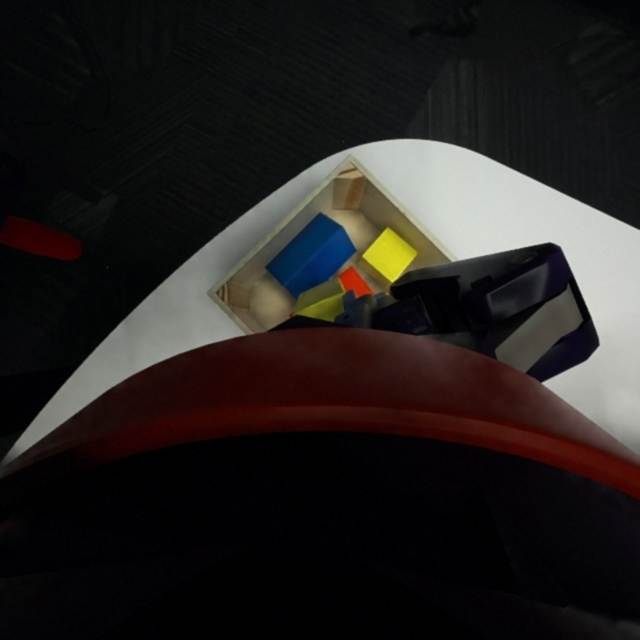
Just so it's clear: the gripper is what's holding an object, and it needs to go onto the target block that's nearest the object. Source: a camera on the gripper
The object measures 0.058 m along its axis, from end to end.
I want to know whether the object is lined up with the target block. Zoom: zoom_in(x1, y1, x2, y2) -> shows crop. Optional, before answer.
zoom_in(250, 220, 430, 400)
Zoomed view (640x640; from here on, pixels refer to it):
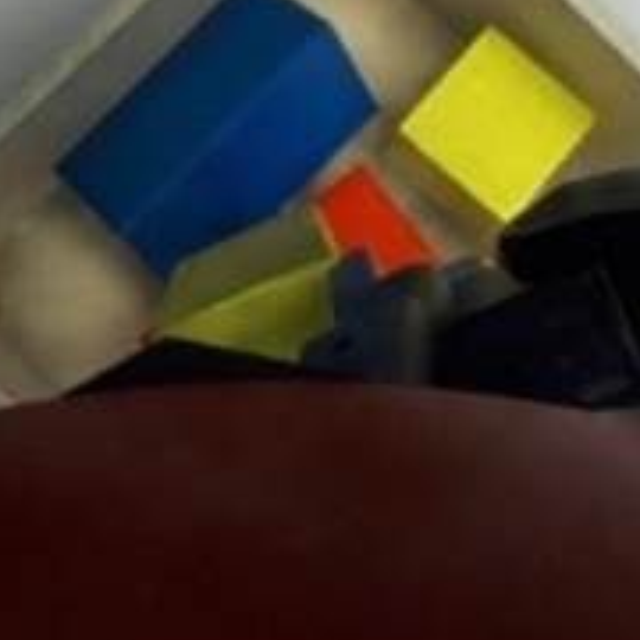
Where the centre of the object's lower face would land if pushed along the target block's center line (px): (276, 306)
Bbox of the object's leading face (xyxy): [173, 196, 378, 398]
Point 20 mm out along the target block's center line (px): (294, 298)
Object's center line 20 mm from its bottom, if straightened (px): (277, 290)
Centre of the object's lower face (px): (276, 299)
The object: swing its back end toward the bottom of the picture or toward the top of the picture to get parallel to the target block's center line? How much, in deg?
16° up
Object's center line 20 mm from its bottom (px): (277, 322)
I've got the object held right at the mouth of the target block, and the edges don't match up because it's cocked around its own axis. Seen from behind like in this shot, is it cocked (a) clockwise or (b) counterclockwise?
a
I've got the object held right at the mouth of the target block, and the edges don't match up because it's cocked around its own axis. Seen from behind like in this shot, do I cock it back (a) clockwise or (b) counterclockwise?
b
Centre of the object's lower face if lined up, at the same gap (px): (294, 298)
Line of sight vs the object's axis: 12°
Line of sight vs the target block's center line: 4°
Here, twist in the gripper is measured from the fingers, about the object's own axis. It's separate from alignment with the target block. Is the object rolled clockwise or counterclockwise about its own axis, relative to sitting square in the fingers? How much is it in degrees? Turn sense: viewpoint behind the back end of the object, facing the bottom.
5° clockwise
